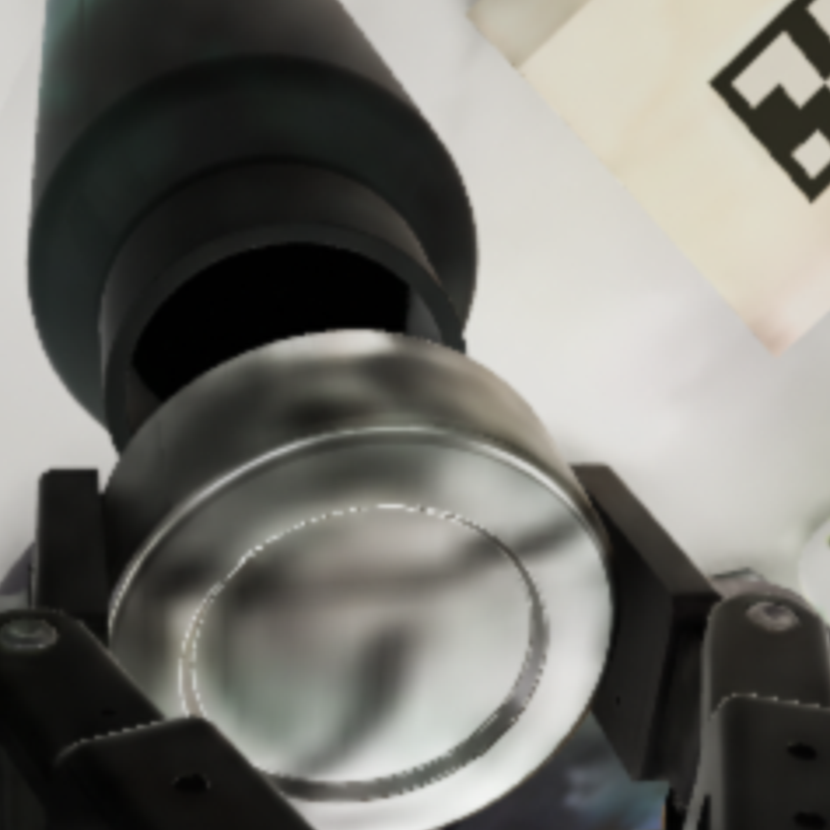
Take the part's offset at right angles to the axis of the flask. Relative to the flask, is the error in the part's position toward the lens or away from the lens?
Away from the lens
